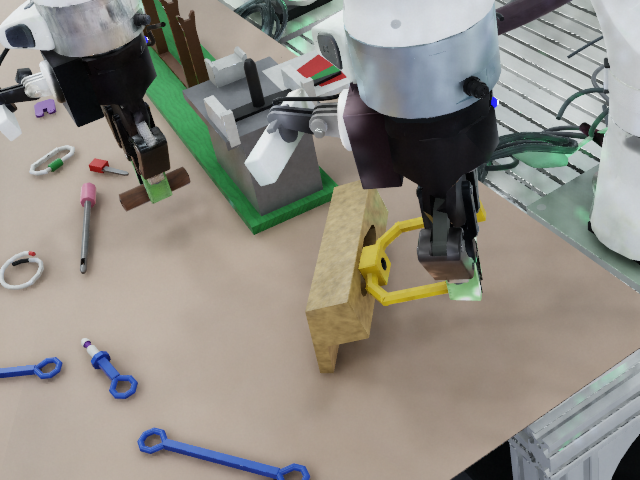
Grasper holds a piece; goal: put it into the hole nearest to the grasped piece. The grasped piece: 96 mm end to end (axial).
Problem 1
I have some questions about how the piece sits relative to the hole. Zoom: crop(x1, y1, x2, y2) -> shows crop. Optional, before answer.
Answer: crop(290, 150, 510, 370)
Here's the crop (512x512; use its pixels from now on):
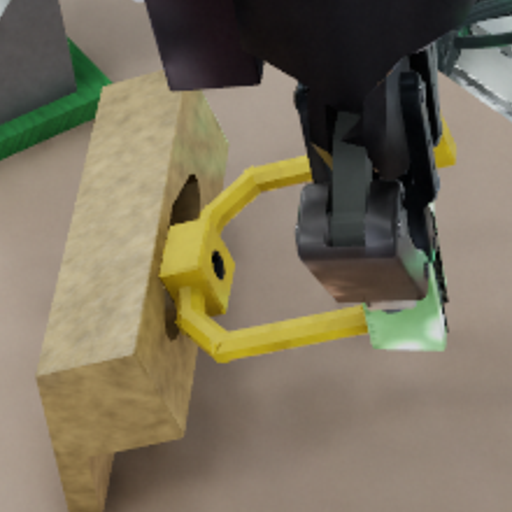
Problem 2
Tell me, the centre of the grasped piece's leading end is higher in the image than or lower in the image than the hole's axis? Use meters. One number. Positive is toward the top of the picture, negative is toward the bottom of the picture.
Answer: -0.0063
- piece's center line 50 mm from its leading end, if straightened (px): x=310, y=242
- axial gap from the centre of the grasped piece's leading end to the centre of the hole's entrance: 0.0010 m
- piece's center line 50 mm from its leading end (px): x=310, y=245
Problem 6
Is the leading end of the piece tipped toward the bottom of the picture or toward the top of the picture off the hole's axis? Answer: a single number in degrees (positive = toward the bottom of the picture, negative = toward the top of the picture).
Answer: -1.1
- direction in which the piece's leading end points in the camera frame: [-0.88, 0.21, 0.42]
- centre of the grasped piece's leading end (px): x=176, y=274
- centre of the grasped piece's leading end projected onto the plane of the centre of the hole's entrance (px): x=173, y=274
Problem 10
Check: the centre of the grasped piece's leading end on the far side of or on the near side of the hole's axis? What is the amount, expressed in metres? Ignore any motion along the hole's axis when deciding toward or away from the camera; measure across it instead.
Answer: Hard to tell from this view: probably between 0.0200 m to the near side and 0.0100 m to the near side. I'd look again from closer, or from another side.
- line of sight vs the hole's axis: 69.7 degrees
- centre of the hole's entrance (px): x=182, y=254
